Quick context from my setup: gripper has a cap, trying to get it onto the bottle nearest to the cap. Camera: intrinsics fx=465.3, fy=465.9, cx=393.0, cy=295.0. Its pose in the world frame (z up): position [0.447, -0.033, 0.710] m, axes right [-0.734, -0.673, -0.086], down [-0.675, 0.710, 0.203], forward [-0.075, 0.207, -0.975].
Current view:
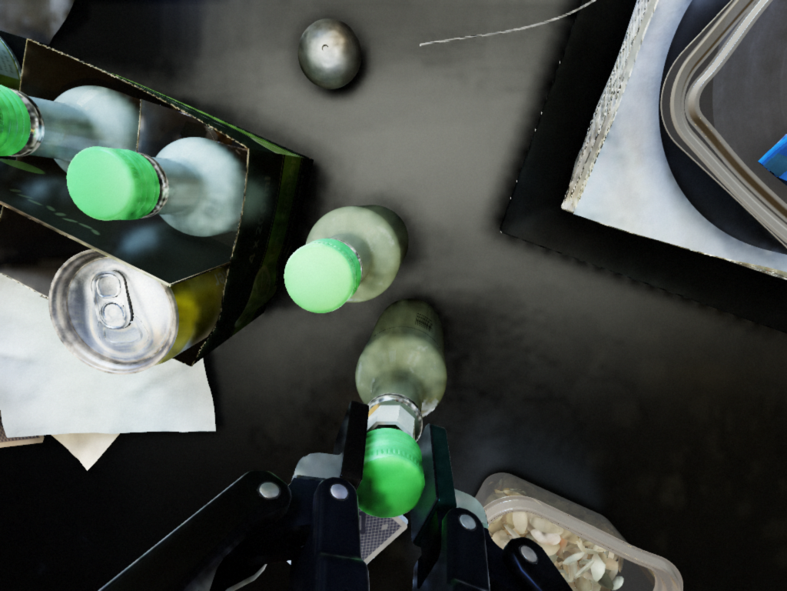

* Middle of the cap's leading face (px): (385, 456)
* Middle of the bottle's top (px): (387, 444)
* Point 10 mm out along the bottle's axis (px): (385, 459)
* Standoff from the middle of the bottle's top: 8.3 mm
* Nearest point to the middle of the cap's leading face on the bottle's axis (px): (385, 456)
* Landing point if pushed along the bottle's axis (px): (387, 444)
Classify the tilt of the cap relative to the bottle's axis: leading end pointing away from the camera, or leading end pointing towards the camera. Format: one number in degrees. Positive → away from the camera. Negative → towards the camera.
-4
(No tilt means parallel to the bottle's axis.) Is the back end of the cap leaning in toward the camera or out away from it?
away
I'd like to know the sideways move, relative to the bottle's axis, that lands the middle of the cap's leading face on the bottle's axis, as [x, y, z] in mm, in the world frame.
[-0.1, 0.1, 0.0]
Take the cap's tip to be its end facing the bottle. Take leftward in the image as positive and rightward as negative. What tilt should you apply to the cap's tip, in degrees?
-9°
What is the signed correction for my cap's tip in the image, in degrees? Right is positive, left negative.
9°
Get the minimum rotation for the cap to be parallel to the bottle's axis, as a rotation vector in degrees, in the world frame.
[-1, 10, 0]
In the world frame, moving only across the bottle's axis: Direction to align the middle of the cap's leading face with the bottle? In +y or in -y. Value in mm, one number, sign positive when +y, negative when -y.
0.1
